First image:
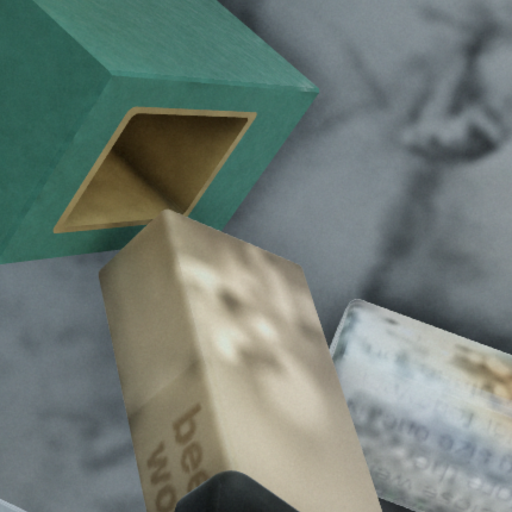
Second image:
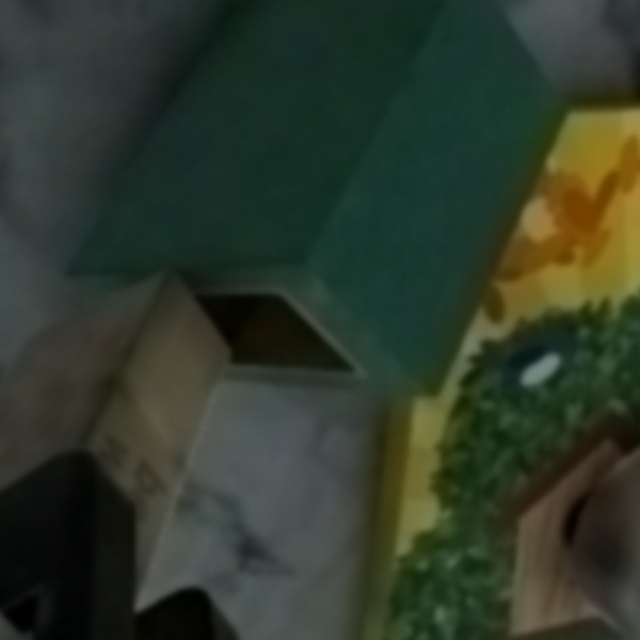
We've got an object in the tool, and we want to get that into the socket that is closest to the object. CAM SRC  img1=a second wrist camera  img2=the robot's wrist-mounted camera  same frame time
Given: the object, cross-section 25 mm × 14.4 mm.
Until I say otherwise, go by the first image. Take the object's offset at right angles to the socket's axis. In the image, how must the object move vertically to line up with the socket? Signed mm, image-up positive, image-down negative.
+5 mm
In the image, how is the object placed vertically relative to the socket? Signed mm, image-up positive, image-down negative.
-5 mm
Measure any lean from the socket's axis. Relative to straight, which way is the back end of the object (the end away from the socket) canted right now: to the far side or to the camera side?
Camera side
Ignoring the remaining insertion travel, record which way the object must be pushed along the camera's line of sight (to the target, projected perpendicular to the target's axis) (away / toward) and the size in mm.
Toward, 12 mm
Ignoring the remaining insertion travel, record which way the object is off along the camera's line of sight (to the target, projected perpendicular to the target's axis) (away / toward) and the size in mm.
Away, 12 mm
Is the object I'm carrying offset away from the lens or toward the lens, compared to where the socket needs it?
It's offset away from the lens.
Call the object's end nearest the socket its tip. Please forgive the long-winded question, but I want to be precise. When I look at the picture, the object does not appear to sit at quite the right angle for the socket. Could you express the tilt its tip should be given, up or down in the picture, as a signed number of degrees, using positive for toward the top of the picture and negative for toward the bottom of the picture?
-24°
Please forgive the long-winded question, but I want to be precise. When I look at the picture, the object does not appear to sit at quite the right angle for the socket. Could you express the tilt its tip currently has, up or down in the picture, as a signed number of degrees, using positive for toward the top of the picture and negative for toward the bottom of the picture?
+24°
